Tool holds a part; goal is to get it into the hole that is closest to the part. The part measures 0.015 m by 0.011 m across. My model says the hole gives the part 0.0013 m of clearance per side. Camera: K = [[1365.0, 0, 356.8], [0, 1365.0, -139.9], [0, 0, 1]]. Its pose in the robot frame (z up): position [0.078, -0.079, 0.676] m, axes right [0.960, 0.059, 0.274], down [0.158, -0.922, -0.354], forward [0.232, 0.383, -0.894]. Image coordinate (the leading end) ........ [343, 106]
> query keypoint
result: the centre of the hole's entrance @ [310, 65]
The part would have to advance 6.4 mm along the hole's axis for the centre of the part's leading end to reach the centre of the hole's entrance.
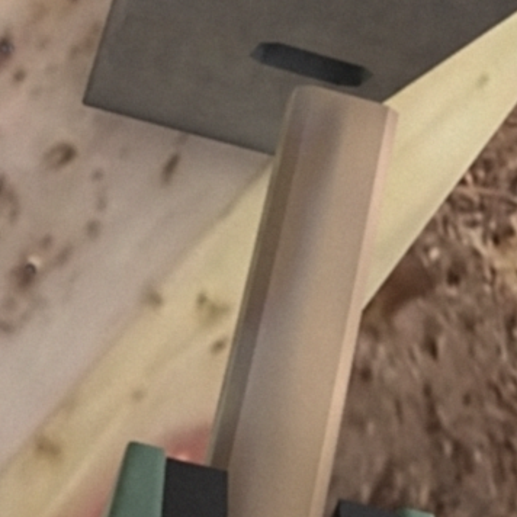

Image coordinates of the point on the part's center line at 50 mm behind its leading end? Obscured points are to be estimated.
[263, 483]
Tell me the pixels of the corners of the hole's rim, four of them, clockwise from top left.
[264, 38], [379, 71], [354, 90], [245, 59]
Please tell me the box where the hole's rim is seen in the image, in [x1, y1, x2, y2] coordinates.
[245, 38, 379, 90]
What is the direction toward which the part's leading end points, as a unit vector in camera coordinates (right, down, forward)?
[0.20, -0.86, 0.47]
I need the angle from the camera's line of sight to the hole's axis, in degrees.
74°
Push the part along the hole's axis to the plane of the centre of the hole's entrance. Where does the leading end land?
[352, 63]
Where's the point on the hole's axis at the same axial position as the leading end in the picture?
[301, 106]
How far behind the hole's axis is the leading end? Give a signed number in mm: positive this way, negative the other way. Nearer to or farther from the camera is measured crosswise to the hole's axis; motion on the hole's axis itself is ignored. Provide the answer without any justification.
-5.6
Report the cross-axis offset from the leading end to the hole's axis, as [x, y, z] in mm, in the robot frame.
[-4.6, 0.7, -6.6]
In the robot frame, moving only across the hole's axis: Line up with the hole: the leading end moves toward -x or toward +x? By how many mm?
-x, 4.6 mm
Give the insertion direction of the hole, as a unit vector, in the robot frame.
[0.15, 0.99, 0.00]
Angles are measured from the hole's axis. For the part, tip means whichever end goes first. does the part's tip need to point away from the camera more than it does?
no
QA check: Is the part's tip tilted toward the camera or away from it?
The tip is tilted 4° away from the camera.
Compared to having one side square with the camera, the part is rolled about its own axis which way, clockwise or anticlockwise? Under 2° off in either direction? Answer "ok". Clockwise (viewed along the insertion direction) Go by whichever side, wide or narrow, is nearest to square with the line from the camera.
Clockwise
